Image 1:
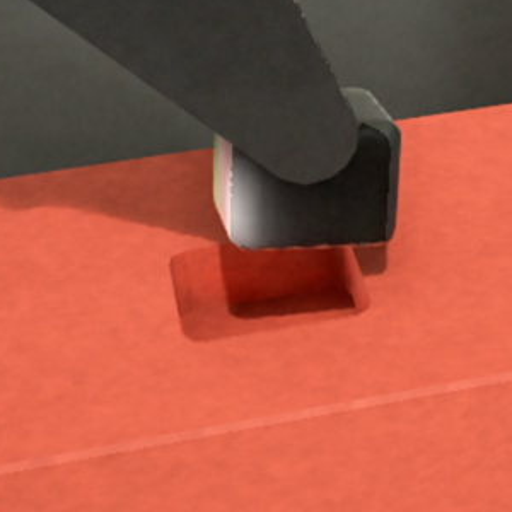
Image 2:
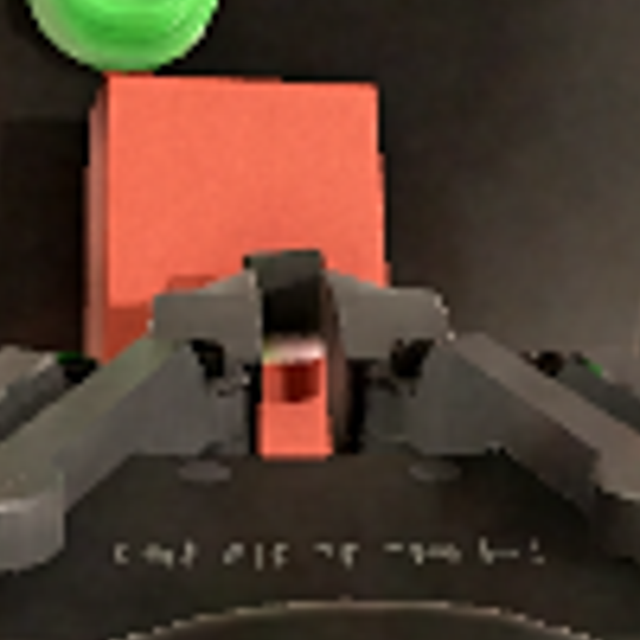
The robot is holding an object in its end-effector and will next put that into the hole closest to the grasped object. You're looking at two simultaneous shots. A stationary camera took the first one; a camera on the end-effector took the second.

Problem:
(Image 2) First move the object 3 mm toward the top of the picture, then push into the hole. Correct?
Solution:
No. That move goes the wrong way. Swing the object's rear end 10.8° to the right and 8.4° toward the bottom of the picture, pivoting on its leading end. Shift the object 3 mm toward the bottom of the picture. Then guide it straight in.
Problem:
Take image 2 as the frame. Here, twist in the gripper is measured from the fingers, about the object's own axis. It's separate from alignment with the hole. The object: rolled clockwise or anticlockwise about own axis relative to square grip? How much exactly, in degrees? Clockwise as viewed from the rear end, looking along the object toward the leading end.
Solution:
4.7° anticlockwise
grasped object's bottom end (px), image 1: (302, 228)
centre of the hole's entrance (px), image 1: (268, 281)
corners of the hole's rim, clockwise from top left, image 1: (166, 253), (343, 225), (375, 312), (184, 345)
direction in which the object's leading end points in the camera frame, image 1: [-0.07, 0.94, 0.32]
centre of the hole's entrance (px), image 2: (272, 349)
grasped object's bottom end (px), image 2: (283, 319)
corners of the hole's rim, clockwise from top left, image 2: (224, 297), (315, 299), (319, 402), (226, 401)
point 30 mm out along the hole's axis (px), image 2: (322, 301)
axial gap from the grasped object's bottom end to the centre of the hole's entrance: 5 mm
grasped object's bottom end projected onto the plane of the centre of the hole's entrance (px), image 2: (275, 328)
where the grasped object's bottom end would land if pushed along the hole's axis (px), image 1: (307, 279)
